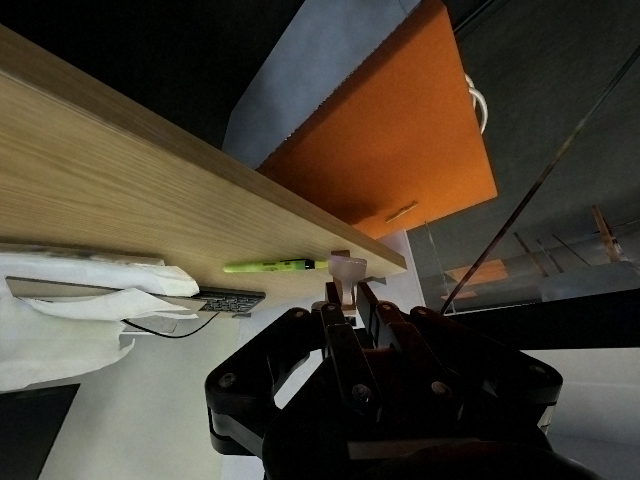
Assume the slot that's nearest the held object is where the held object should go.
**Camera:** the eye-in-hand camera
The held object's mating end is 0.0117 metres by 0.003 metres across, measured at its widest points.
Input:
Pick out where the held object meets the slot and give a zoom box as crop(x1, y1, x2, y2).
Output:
crop(310, 260, 410, 360)
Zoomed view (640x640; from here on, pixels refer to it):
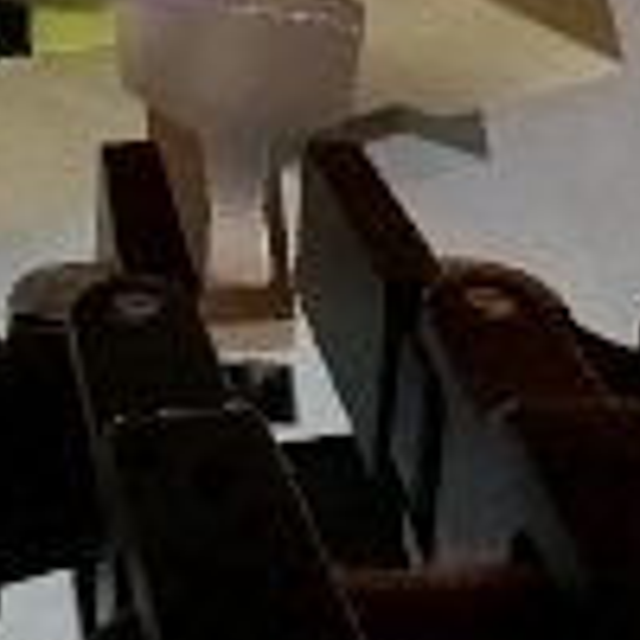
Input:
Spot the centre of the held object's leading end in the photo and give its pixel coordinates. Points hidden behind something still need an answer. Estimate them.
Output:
(238, 273)
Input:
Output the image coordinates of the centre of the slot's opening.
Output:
(234, 278)
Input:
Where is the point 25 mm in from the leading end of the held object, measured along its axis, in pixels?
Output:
(238, 249)
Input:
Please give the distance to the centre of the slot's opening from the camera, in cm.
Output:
26.4 cm
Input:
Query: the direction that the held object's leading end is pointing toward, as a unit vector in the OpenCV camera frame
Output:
[0.12, 0.43, 0.89]
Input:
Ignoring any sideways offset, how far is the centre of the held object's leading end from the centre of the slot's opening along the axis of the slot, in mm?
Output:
Can't tell exactly from nearly end-on: about 0 to 21 mm. A side view would help.
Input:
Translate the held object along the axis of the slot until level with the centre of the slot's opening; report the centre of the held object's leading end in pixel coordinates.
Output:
(239, 281)
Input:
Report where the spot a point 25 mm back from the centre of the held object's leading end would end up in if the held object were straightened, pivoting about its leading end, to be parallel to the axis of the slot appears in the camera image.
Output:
(236, 245)
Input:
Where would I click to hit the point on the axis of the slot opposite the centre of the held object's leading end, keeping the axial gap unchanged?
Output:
(233, 270)
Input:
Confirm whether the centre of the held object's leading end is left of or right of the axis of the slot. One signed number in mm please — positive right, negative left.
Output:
0.9
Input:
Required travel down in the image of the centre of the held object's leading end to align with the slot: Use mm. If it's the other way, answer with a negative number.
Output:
-0.6
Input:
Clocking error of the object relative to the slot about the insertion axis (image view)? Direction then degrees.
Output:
CW 12 deg
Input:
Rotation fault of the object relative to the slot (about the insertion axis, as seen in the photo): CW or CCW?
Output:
CW
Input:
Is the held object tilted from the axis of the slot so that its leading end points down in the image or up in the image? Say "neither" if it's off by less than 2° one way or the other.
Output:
neither
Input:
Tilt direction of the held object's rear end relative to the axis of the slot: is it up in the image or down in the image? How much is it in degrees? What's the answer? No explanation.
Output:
down, 1°
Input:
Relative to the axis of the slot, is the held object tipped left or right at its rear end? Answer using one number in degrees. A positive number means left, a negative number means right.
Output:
0
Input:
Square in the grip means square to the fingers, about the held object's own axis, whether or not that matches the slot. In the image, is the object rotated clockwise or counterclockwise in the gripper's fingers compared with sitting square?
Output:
clockwise
